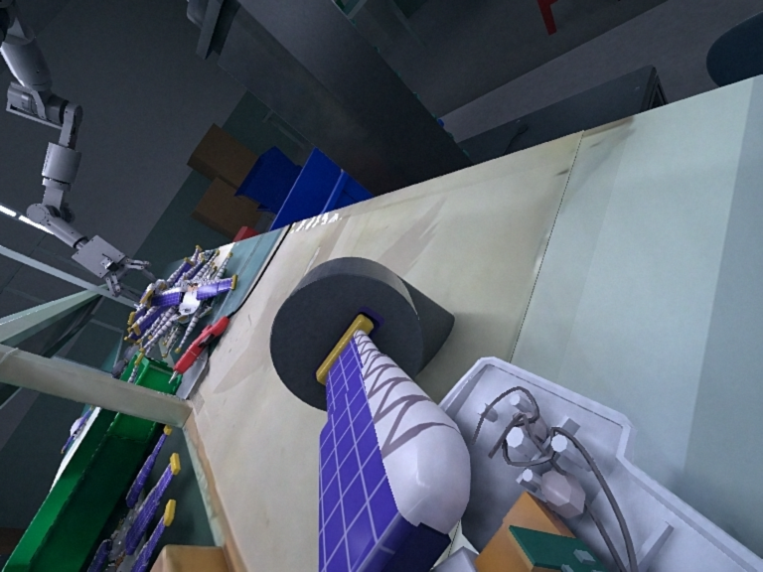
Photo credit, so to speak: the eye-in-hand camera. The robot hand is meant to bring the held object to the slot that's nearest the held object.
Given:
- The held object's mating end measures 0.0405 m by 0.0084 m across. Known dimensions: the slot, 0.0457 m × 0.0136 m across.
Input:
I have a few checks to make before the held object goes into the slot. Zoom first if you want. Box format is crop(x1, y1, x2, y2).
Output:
crop(100, 112, 560, 572)
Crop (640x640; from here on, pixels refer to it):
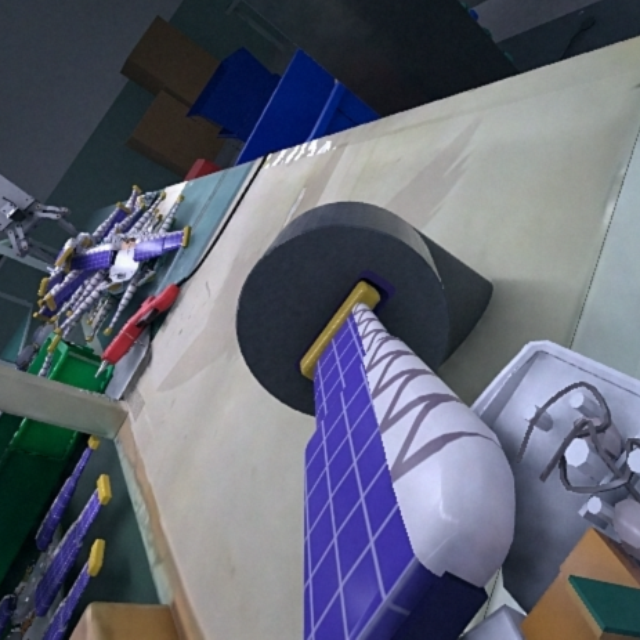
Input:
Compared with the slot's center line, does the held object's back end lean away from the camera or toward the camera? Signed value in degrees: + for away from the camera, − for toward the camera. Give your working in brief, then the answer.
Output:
Leading end at [338, 326]
50 mm back along its center line: [358, 388]
If it were straight, that would be at [325, 402]
The difference has a component of 16.3 px toward the camera
At about 3.08 px/mm, that's 16.3 / 3.08 = 5.3 mm
Its back end leans asin(5.3 / 50) = 6° that way, so its leading end points away from the camera
Final answer: -6
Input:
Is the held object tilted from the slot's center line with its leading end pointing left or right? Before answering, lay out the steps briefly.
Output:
Leading end at [338, 326]
50 mm back along its center line: [358, 388]
If it were straight, that would be at [325, 402]
The difference has a component of 30.7 px right
At about 3.5 px/mm, that's 30.7 / 3.5 = 8.8 mm
Its back end leans asin(8.8 / 50) = 10° that way, so its leading end points left
Final answer: left
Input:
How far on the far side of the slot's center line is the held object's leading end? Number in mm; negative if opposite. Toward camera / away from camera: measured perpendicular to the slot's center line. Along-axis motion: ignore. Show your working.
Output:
Leading end at [338, 326], slot at [343, 329]
Gap along the axis ≈ 4.0 mm
Pushed straight in, it lands at [338, 321]
Its miss has a component of 6.5 px toward the camera
Scale that way ≈ 2.32 px/mm
Offset = 6.5 / 2.32 = 2.8 mm
Final answer: -2.8
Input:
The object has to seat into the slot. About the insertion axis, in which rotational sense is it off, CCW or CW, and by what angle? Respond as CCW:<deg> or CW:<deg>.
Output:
CW:3
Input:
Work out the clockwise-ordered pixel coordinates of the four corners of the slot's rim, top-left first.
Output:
[362, 275], [391, 293], [326, 379], [298, 362]
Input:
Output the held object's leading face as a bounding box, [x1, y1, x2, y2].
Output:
[298, 278, 377, 372]
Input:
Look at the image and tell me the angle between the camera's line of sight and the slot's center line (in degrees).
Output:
26
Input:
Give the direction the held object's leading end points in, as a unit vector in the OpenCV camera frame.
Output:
[-0.22, -0.19, 0.96]
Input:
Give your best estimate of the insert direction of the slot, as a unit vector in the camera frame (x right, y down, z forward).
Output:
[-0.03, -0.27, 0.96]
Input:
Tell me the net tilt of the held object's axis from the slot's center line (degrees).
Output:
12
